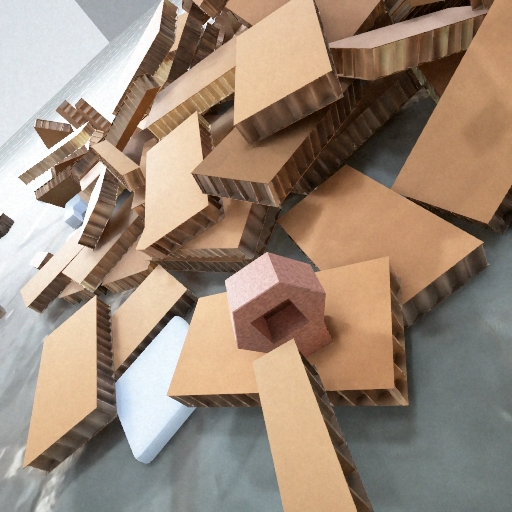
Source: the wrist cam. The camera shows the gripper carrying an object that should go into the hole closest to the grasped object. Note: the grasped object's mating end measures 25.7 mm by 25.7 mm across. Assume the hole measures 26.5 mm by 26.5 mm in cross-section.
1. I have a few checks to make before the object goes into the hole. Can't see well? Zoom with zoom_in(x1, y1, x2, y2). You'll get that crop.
zoom_in(170, 222, 460, 512)
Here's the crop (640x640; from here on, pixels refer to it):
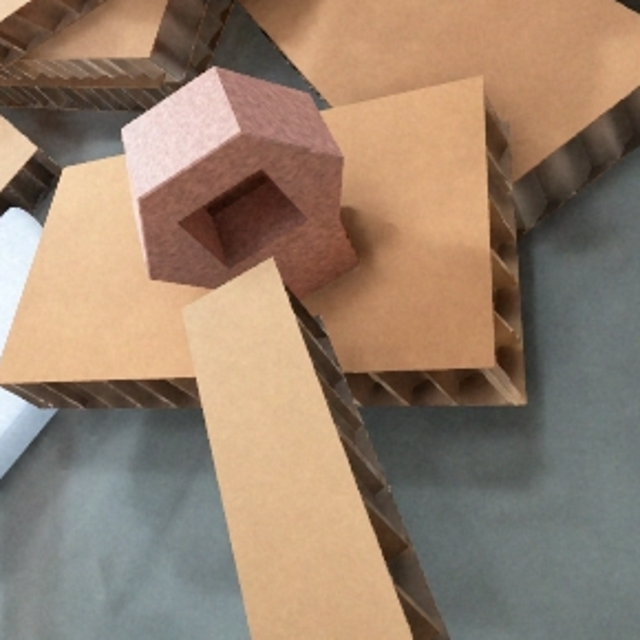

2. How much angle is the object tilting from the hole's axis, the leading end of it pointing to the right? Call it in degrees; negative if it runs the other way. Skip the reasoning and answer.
1

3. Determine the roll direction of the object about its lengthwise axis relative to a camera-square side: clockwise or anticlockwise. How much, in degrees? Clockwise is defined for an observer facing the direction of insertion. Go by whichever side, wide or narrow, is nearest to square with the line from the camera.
17° anticlockwise

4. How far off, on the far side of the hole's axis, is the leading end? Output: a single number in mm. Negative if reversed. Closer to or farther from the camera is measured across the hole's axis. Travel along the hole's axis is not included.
4.9

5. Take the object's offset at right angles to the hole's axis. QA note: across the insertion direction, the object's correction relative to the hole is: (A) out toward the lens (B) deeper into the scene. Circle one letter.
A

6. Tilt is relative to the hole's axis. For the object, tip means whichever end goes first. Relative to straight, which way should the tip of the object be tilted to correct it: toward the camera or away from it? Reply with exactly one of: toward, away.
toward

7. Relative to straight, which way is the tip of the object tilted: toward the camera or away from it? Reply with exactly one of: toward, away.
away

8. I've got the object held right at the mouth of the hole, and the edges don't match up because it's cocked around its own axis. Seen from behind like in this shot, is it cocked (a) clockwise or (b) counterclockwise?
a

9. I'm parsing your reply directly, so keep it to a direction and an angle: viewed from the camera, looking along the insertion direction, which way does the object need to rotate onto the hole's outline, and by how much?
counterclockwise 3°

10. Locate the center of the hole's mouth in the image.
[244, 221]

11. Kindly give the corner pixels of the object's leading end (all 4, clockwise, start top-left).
[181, 308], [272, 256], [320, 315], [233, 363]

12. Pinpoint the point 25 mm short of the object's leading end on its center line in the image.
[278, 396]

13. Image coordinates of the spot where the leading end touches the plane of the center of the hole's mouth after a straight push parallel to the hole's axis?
[228, 239]

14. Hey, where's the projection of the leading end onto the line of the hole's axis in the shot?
[270, 292]
